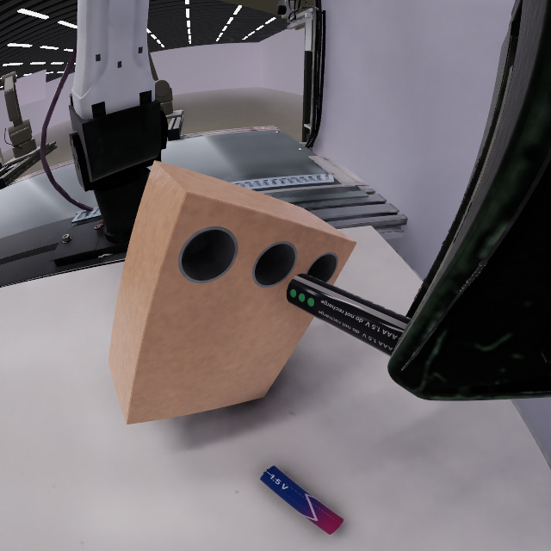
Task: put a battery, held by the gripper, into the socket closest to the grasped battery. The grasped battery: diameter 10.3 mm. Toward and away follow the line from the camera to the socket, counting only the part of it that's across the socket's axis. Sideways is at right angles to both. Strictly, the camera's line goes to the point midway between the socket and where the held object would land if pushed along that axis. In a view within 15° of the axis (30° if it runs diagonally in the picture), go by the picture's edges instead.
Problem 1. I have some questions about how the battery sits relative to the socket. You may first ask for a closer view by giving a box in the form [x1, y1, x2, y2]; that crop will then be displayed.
[170, 190, 390, 410]
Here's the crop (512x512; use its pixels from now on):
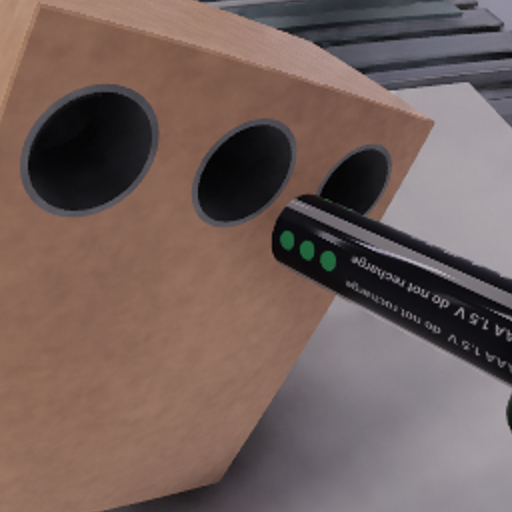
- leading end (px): (297, 229)
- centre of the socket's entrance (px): (246, 175)
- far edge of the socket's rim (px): (271, 198)
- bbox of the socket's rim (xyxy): [198, 125, 291, 222]
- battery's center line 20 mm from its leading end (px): (418, 287)

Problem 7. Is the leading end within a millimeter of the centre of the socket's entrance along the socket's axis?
no
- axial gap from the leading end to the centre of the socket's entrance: 13 mm
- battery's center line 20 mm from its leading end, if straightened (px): (400, 327)
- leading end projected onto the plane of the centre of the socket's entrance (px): (243, 179)

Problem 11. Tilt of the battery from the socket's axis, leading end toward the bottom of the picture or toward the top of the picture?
down

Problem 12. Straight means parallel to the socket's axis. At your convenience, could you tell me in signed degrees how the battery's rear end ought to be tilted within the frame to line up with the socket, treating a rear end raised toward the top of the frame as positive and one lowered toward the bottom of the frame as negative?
-13°
